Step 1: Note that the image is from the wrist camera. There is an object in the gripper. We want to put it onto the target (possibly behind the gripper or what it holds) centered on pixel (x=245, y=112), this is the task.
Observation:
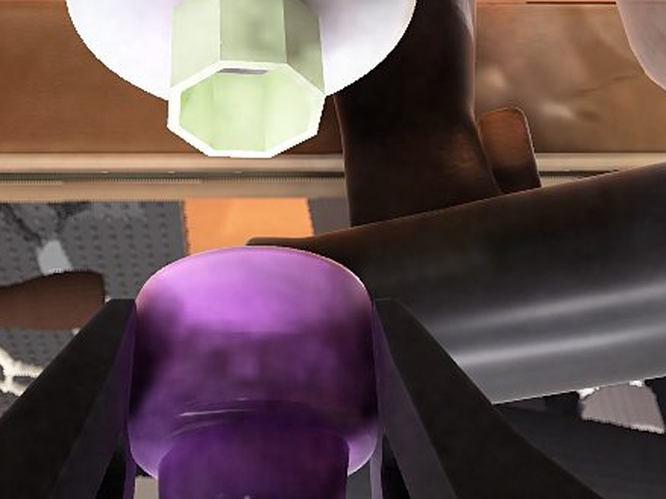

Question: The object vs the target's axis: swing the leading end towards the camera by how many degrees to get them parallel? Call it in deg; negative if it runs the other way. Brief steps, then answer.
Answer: If it were straight, the object would be seen about 62° from end-on
It's seen about 61° from end-on
Its back end leans 62 - 61 = 1° closer to the camera, so its leading end points farther from the camera
=> 1
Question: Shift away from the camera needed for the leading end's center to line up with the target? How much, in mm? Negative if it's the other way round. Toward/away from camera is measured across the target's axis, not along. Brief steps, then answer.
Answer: Leading end at (253, 304), target at (245, 112)
Gap along the axis ≈ 31.0 mm
Pushed straight on, it lands at (249, 99)
Its miss has a component of 12.8 px closer to the camera
Scale that way ≈ 4.65 px/mm
Offset = 12.8 / 4.65 = 2.8 mm
=> 2.8
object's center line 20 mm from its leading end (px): (254, 472)
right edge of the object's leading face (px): (370, 302)
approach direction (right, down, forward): [-0.06, -0.79, 0.61]
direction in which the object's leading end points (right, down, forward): [-0.04, -0.78, 0.62]
